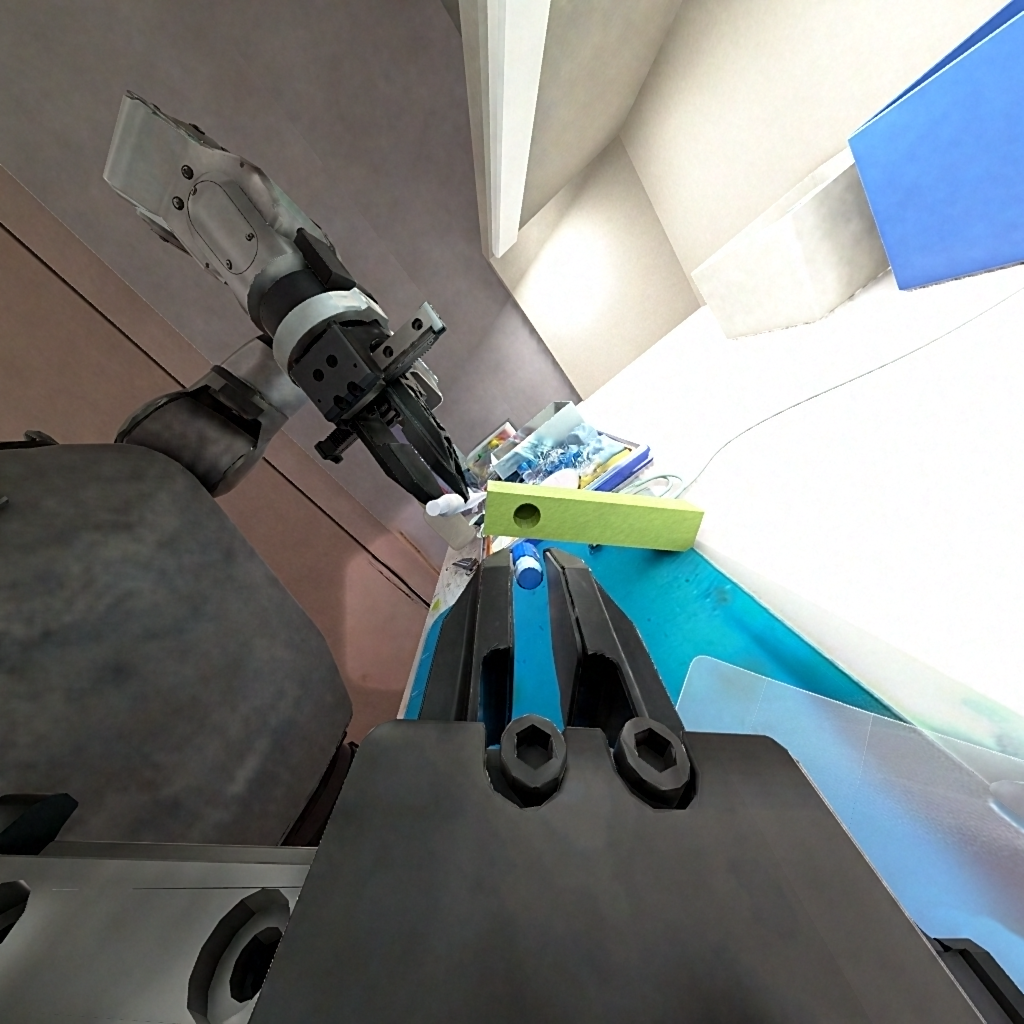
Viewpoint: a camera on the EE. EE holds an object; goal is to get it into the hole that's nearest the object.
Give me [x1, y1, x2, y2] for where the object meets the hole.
[430, 460, 580, 610]
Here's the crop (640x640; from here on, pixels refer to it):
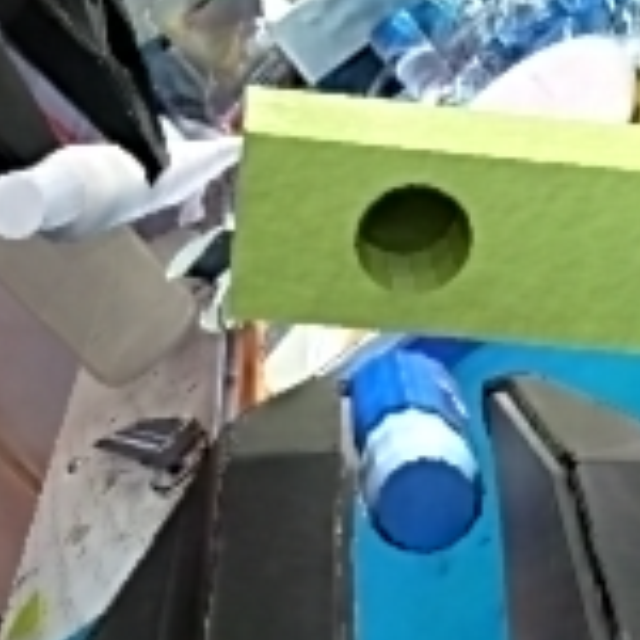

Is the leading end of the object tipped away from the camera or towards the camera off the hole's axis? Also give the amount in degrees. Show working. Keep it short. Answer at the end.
If it were straight, the object would be seen about 29° from end-on
It's seen about 22° from end-on
Its back end leans 29 - 22 = 7° towards the camera, so its leading end points away from the camera
So: Away, 7°

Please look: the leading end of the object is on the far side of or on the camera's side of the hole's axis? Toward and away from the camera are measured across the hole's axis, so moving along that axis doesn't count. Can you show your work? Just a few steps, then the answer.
Leading end at (398, 408), hole at (413, 240)
Gap along the axis ≈ 27.7 mm
Pushed straight in, it lands at (374, 283)
Its miss has a component of 33.0 px away from the camera
Scale that way ≈ 8.7 px/mm
Offset = 33.0 / 8.7 = 3.8 mm
So: Far side

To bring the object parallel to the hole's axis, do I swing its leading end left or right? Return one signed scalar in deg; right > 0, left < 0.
2

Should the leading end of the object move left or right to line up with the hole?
Right

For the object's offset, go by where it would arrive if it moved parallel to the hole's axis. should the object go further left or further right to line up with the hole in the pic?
further right
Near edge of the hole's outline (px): (401, 185)
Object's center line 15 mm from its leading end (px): (419, 479)
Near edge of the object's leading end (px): (384, 350)
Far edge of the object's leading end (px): (412, 464)
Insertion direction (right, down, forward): [-0.06, -0.35, 0.93]
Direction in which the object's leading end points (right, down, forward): [-0.07, -0.23, 0.97]
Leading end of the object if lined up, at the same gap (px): (447, 356)
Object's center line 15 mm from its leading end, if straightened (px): (417, 501)
